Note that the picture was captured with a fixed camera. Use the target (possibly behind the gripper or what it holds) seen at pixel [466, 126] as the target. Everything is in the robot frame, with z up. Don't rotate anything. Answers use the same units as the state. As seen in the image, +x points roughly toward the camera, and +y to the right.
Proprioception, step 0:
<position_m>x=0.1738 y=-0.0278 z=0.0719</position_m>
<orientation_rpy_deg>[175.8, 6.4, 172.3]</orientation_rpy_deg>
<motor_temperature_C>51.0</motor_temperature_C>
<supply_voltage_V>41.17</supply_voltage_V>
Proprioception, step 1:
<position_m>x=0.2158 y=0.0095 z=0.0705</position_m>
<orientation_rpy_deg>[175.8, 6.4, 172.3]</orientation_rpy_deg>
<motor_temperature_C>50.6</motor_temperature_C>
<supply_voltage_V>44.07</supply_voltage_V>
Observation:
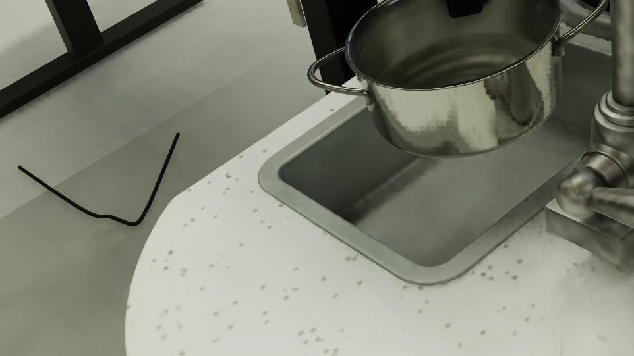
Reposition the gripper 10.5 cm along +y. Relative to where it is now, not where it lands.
x=0.0000 y=0.1050 z=0.0000
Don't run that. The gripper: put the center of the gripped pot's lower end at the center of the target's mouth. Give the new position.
x=0.1942 y=0.0068 z=0.0388
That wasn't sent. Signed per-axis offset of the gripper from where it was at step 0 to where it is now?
x=0.0420 y=0.0373 z=-0.0014
